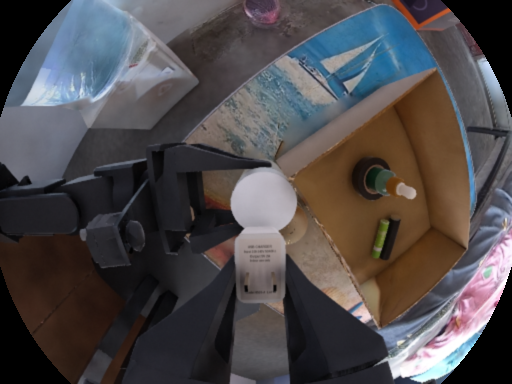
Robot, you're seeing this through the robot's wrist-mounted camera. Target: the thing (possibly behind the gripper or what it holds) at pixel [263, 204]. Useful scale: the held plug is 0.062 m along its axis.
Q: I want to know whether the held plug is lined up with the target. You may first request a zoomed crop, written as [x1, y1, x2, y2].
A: [140, 124, 400, 384]
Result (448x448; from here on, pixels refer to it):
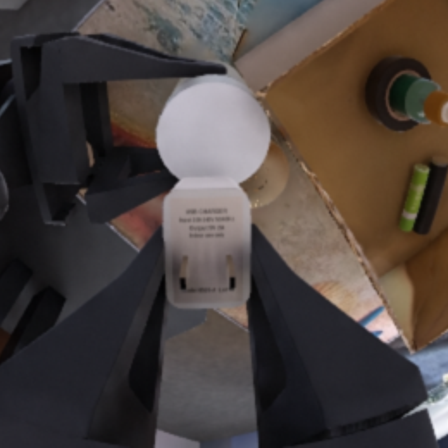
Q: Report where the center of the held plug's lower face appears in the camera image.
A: (207, 219)
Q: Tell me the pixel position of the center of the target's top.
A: (213, 139)
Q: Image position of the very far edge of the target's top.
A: (214, 190)
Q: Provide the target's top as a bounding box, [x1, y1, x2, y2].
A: [156, 82, 270, 189]
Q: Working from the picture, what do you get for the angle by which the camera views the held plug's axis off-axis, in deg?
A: 12.1 degrees
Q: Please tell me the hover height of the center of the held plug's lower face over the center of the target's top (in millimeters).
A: 11.5 mm
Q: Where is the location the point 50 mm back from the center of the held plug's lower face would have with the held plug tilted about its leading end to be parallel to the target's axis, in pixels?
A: (206, 305)
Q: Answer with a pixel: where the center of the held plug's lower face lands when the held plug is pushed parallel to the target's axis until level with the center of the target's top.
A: (207, 206)
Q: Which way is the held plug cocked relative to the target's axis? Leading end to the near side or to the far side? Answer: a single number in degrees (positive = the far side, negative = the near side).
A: +22.1
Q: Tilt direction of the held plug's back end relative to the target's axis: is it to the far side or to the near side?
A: Near side
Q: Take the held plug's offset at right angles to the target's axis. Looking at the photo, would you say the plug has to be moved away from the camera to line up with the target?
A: No
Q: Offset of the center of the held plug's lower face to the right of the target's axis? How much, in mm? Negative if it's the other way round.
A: -3.5
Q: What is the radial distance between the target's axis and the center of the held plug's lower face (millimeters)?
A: 34.1 mm
